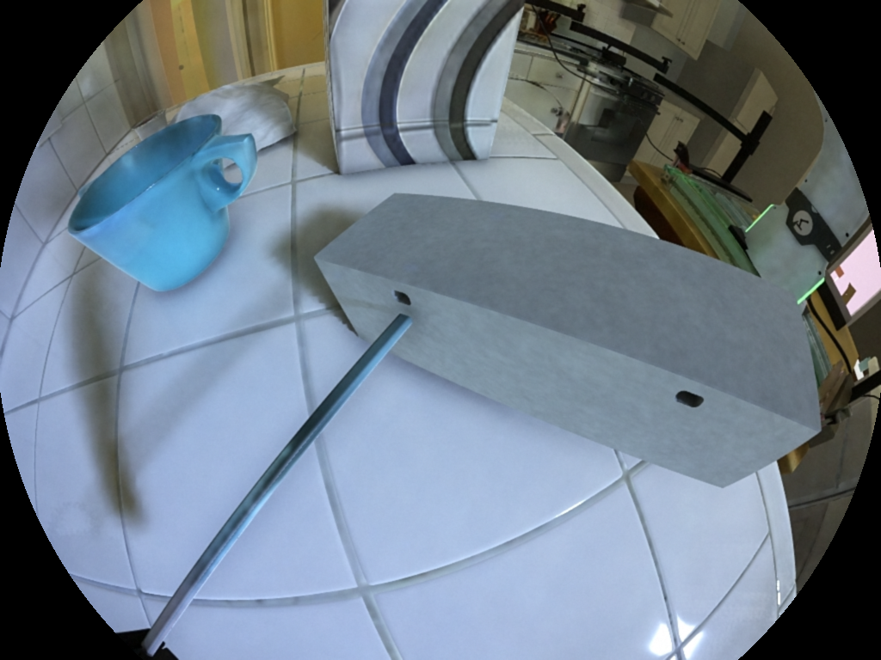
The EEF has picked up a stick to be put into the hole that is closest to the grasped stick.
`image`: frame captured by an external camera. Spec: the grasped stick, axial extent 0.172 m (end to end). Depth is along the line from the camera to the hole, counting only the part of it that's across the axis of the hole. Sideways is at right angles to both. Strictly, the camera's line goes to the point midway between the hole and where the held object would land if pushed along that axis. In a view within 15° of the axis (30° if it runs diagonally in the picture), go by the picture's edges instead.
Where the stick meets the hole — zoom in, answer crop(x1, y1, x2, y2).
crop(340, 250, 470, 380)
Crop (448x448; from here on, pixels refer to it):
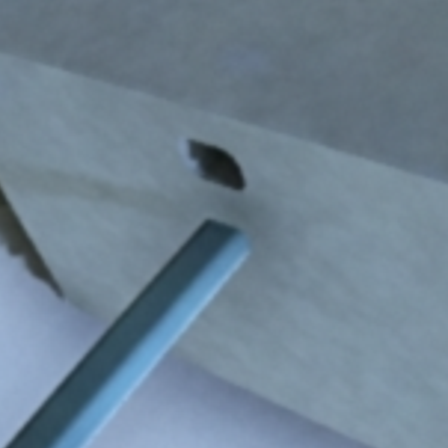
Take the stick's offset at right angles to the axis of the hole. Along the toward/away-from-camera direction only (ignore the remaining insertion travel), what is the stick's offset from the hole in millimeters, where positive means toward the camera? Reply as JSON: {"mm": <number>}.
{"mm": -3.4}
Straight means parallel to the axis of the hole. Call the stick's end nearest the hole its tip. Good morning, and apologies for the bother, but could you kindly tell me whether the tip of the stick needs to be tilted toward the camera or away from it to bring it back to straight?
Toward
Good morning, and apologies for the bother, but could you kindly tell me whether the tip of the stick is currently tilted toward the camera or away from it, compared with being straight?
Away
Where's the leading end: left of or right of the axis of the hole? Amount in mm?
4.6 mm right
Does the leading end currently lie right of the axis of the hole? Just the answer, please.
Yes
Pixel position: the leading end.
[227, 235]
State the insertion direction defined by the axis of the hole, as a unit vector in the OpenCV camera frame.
[0.53, -0.70, 0.47]
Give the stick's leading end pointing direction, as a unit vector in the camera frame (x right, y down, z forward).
[0.53, -0.68, 0.51]
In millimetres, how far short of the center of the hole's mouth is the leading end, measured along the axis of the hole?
2.0 mm
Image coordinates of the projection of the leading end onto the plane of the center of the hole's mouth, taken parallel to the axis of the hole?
[242, 218]
